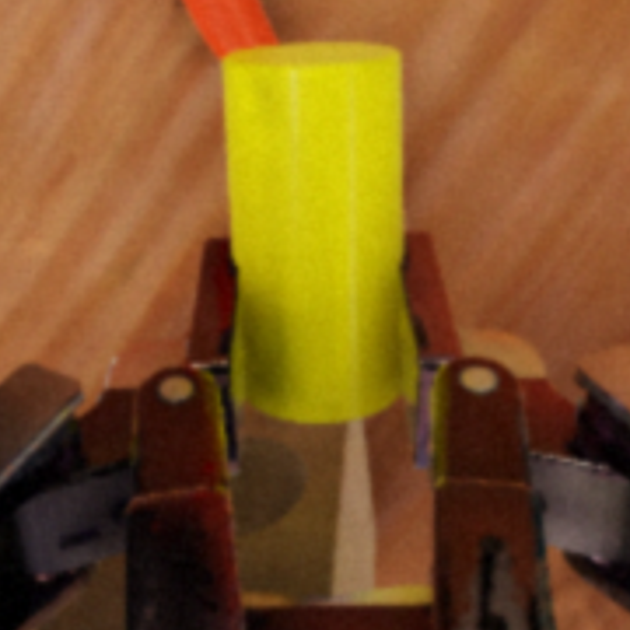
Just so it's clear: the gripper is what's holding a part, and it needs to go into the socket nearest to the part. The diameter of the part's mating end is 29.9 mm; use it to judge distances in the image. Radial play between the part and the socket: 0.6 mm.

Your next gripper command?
Tilt the part's back end 5 degrees left and 3 degrees to the near side, pivoting on its leading end. Move the part 20.2 mm left and 6.1 mm to the far side. Then push it straight in.

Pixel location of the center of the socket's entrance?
(226, 483)

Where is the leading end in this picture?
(322, 381)

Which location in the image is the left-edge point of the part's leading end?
(239, 388)

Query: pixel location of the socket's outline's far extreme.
(224, 437)

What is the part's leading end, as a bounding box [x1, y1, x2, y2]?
[240, 345, 405, 424]

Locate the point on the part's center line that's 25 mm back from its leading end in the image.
(317, 249)

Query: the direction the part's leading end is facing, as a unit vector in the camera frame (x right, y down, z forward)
[0.04, 0.98, 0.20]

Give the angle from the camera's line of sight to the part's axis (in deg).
63

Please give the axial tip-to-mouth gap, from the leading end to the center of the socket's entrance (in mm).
21.9

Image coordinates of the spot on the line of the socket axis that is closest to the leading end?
(210, 382)

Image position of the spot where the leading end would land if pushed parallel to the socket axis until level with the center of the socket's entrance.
(335, 486)
